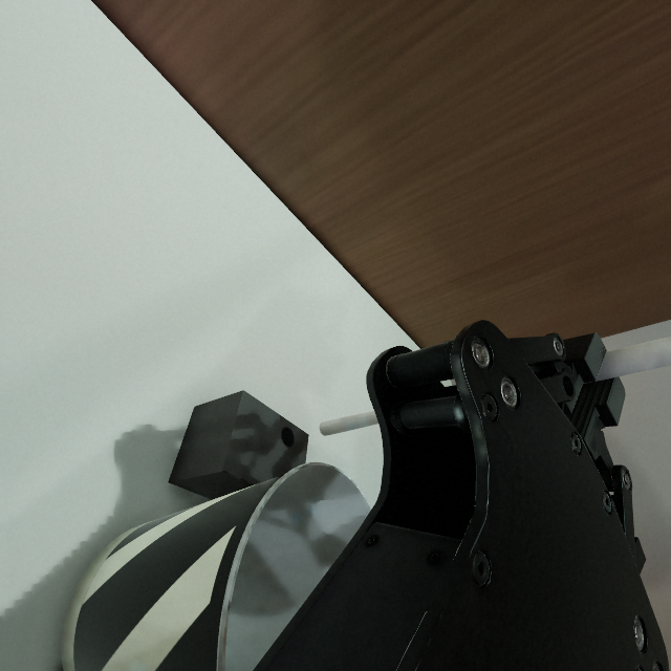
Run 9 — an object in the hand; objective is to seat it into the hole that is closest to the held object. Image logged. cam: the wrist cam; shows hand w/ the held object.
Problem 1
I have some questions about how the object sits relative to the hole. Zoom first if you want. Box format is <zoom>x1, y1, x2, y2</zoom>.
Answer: <zoom>270, 390, 390, 510</zoom>
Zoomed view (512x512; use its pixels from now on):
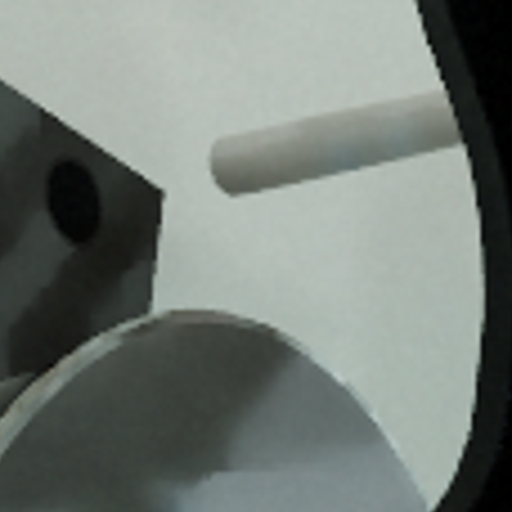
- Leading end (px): [230, 166]
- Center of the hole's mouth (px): [73, 201]
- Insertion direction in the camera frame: [-0.84, 0.31, 0.45]
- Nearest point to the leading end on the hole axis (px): [207, 170]
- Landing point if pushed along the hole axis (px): [98, 197]

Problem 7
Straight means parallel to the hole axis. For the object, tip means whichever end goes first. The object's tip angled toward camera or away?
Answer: away

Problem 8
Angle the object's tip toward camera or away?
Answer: toward

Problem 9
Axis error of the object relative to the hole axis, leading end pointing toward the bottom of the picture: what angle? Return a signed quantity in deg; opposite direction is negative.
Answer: 0

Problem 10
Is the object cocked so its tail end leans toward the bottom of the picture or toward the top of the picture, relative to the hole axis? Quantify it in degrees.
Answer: 0 degrees

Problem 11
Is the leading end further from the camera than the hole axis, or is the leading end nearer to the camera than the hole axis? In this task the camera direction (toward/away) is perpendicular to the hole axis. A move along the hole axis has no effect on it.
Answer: Further
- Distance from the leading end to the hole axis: 5.4 mm
